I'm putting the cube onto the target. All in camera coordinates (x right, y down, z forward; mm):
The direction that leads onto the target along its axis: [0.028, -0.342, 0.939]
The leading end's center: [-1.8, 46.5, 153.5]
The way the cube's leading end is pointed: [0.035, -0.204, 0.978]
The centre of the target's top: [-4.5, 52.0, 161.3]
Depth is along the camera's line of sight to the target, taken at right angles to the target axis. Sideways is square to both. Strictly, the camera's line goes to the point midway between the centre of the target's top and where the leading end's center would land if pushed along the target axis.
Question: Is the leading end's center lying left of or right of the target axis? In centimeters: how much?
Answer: right, 0.23 cm

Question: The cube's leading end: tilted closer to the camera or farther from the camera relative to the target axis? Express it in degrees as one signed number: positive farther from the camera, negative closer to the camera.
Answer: +8

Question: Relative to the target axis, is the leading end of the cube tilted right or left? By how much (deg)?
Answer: right, 1 degree

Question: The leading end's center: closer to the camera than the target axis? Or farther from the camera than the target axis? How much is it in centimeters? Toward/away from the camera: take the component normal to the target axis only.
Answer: closer, 0.81 cm
